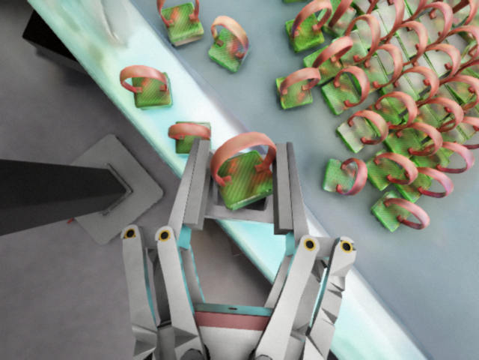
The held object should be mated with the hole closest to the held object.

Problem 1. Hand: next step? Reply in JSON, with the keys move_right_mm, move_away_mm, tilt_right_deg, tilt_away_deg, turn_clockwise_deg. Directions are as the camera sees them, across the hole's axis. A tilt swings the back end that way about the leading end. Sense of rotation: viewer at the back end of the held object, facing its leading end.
{"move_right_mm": -1.3, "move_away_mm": 0.2, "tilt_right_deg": -1, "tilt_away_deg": -16, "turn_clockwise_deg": 31}
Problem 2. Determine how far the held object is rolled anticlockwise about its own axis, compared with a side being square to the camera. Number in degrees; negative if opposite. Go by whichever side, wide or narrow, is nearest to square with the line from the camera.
26.1
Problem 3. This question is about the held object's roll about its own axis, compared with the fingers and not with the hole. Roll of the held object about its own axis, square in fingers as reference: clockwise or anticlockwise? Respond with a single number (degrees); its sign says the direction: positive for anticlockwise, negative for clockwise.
27.6
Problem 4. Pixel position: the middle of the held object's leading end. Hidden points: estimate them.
[243, 181]
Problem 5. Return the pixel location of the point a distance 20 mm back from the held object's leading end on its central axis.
[243, 167]
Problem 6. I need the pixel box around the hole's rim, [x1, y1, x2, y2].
[209, 158, 272, 211]
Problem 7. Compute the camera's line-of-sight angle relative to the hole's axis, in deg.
15.2
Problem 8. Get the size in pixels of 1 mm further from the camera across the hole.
1.1
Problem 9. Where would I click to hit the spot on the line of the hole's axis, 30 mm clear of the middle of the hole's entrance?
[241, 172]
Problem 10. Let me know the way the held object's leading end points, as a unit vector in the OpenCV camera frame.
[0.01, 0.54, 0.84]
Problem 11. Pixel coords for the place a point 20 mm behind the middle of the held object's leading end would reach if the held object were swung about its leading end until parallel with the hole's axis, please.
[243, 174]
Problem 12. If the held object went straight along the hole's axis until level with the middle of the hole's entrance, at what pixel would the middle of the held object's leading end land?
[243, 184]
